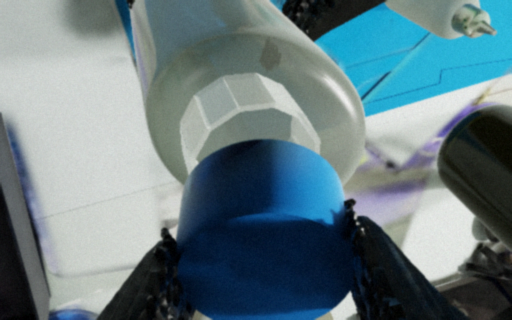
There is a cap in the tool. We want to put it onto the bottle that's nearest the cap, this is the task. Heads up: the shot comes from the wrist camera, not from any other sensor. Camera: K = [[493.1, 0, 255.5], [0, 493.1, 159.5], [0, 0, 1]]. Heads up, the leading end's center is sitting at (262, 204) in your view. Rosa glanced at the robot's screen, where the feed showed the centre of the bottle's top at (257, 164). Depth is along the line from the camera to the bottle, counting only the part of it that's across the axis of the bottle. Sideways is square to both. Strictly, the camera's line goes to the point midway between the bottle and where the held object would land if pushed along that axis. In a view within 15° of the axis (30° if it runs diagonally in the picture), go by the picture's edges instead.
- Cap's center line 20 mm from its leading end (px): (266, 271)
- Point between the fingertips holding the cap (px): (264, 241)
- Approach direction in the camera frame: [-0.26, -0.52, 0.81]
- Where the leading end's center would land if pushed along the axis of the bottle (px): (256, 190)

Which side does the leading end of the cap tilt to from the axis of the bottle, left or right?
Right

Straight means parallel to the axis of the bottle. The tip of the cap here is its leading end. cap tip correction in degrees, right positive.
-14.2

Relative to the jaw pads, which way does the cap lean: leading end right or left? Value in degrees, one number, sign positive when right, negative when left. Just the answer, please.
+0.2

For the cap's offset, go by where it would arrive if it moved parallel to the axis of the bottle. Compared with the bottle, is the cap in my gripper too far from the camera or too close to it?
It's too far from the camera.

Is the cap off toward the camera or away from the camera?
away from the camera
